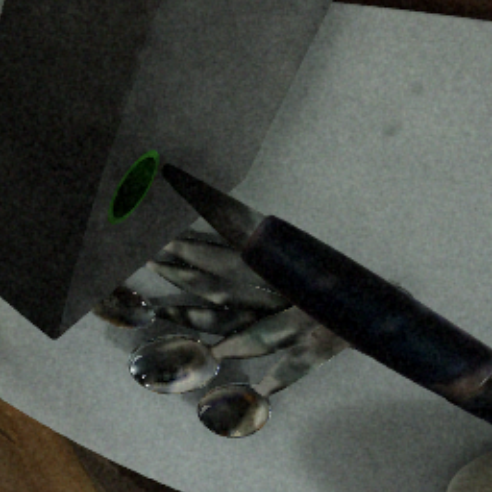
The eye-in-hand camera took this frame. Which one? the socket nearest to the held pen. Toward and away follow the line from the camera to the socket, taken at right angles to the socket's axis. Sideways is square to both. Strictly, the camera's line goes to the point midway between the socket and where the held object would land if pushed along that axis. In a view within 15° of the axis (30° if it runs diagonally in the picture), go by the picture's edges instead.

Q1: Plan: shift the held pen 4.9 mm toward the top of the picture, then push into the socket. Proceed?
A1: No. That move goes the wrong way. Swing the held pen's tail end 5 degrees toward the top of the picture and 2 degrees nearer to the camera, pivoting on its leading end. Shift the held pen 4.9 mm toward the bottom of the picture. Then slide it straight in.
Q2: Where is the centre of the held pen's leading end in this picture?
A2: (162, 167)
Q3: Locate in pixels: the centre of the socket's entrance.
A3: (134, 187)
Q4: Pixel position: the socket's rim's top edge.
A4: (153, 157)
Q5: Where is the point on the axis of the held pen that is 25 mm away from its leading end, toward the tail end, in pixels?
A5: (303, 270)
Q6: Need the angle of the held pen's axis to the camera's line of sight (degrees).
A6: 74 degrees
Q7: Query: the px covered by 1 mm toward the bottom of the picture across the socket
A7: 6.8
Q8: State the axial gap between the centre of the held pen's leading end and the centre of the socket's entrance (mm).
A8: 2.1 mm
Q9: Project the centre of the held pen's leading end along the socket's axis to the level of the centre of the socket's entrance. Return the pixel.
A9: (151, 159)
